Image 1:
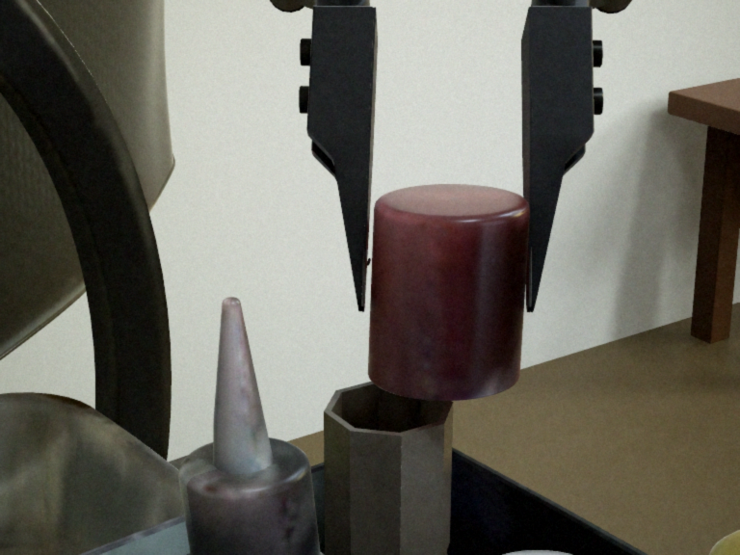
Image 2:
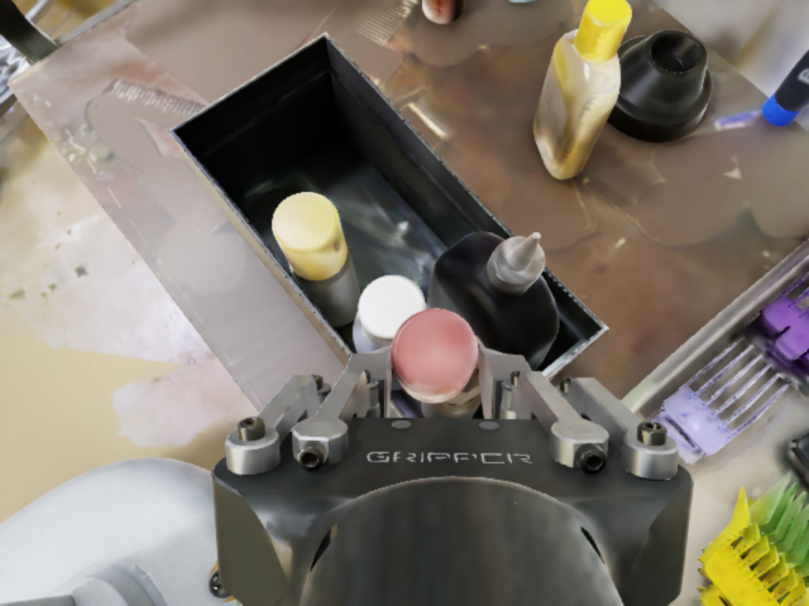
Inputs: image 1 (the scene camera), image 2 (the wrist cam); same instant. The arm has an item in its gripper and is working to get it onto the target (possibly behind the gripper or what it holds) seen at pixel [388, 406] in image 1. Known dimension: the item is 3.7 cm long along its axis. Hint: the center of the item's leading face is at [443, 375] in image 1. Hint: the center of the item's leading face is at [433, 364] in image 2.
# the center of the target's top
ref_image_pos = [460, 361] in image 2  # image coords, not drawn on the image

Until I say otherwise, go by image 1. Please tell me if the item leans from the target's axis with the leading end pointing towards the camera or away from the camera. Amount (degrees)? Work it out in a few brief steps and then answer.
Leading end at [443, 375]
30 mm back along its center line: [446, 232]
If it were straight, that would be at [447, 235]
The difference has a component of 4.4 px away from the camera
At about 1.68 px/mm, that's 4.4 / 1.68 = 2.6 mm
Its upper end leans asin(2.6 / 30) = 5° that way, so its leading end points towards the camera
=> 5° towards
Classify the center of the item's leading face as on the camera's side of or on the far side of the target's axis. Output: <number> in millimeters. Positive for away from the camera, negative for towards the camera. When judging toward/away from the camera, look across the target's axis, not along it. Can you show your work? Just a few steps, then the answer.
Image 1: leading end at [443, 375], target at [388, 406]
Image 2: leading end at [433, 364], target at [460, 361]
Let g be the gap along the axis, d the offset away from image 1's camera, and s the offset to the right in image 1
s ≈ 11.1 mm
In image 1 it looks 6.6 mm out along the axis: 0.9 g + 0.43 d - 0.01 s = 6.6
In image 2 it looks -4.4 mm out along the axis: 0.24 g - 0.93 d - 0.29 s = -4.4
Solving: g = 6.1 mm, d = 2.8 mm
=> 2.8
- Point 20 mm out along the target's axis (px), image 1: [389, 315]
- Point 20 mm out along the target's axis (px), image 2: [463, 349]
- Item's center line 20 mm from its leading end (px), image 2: [435, 357]
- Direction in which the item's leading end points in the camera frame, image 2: [0.02, 0.23, 0.97]
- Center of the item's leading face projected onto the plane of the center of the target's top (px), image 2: [433, 367]
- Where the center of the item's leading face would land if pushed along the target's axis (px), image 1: [443, 402]
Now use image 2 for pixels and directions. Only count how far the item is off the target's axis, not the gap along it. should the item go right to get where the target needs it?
yes
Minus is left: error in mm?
-11.1 mm
